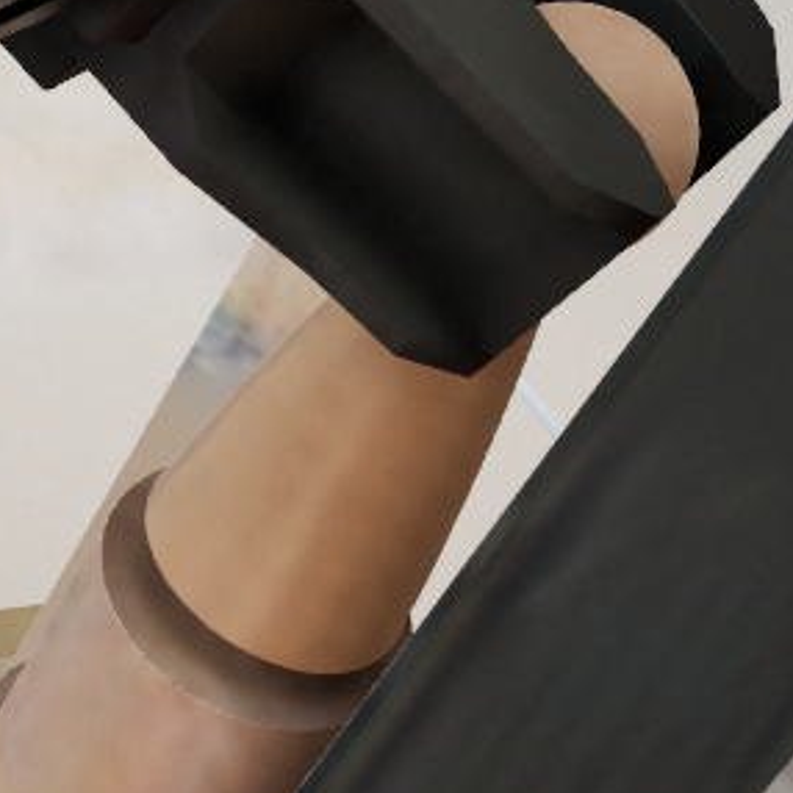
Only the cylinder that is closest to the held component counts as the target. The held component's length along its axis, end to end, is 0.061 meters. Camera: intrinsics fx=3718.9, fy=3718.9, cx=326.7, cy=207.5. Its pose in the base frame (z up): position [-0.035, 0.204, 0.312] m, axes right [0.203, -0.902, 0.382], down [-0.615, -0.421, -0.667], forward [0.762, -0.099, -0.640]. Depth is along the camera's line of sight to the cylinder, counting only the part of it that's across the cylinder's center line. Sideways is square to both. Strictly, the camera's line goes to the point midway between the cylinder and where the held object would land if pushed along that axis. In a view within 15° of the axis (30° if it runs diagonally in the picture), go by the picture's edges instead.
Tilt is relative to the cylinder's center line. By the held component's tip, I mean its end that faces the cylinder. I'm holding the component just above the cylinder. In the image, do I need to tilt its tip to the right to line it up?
Yes

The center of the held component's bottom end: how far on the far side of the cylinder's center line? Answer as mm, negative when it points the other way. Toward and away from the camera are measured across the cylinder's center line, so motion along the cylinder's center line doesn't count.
0

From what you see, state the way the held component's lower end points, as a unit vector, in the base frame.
[-0.11, 0.06, -0.99]

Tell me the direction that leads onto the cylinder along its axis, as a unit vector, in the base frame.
[0.00, 0.00, -1.00]

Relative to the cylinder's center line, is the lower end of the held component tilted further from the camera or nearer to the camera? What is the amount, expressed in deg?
nearer, 7°

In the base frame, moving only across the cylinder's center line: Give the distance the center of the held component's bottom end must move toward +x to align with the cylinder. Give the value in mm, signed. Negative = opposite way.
0
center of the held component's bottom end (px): (273, 564)
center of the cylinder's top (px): (258, 591)
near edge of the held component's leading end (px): (225, 643)
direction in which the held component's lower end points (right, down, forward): [-0.45, 0.71, 0.54]
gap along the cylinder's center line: 3 mm
